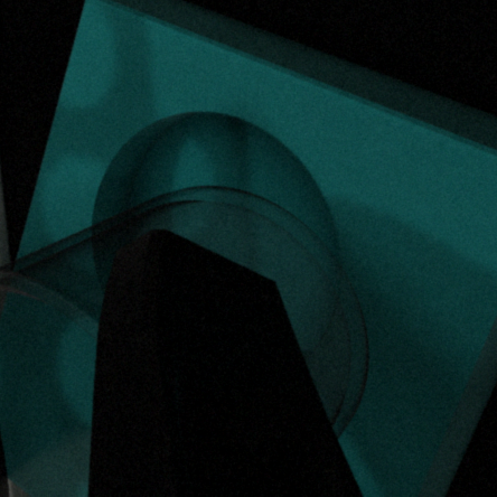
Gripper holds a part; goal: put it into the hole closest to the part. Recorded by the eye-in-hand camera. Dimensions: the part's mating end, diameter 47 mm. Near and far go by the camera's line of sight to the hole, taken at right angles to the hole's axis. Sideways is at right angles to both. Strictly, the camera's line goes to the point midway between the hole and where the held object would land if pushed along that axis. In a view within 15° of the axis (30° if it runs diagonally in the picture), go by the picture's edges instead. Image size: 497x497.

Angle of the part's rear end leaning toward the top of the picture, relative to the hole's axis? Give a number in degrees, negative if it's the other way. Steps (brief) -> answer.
Leading end at (234, 321)
50 mm back along its center line: (41, 455)
If it were straight, that would be at (41, 413)
The difference has a component of 39.7 px toward the bottom of the picture
At about 8.3 px/mm, that's 39.7 / 8.3 = 4.8 mm
Its rear end leans asin(4.8 / 50) = 6° that way, so its leading end points toward the top of the picture
So: -6
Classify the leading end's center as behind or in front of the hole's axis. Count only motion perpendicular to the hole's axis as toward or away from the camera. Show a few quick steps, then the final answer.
Leading end at (234, 321), hole at (205, 251)
Gap along the axis ≈ 5.5 mm
Pushed straight in, it lands at (249, 313)
Its miss has a component of 15.8 px toward the viewer
Scale that way ≈ 5.1 px/mm
Offset = 15.8 / 5.1 = 3.1 mm
So: in front
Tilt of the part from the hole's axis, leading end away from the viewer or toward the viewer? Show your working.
If it were straight, the part would be seen about 32° from end-on
It's seen about 36° from end-on
Its rear end leans 36 - 32 = 4° away from the viewer, so its leading end points toward the viewer
So: toward
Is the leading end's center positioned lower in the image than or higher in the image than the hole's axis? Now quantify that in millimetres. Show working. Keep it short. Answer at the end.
Leading end at (234, 321), hole at (205, 251)
Gap along the axis ≈ 5.5 mm
Pushed straight in, it lands at (249, 313)
Its miss has a component of 74.1 px toward the bottom of the picture
Scale that way ≈ 6.05 px/mm
Offset = 74.1 / 6.05 = 12.2 mm
So: lower, 12.2 mm
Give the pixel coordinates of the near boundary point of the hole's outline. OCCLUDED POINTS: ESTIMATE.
(325, 198)
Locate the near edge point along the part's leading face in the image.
(353, 277)
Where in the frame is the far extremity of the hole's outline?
(103, 296)
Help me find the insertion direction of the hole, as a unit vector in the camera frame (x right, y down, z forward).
[0.63, -0.09, 0.77]
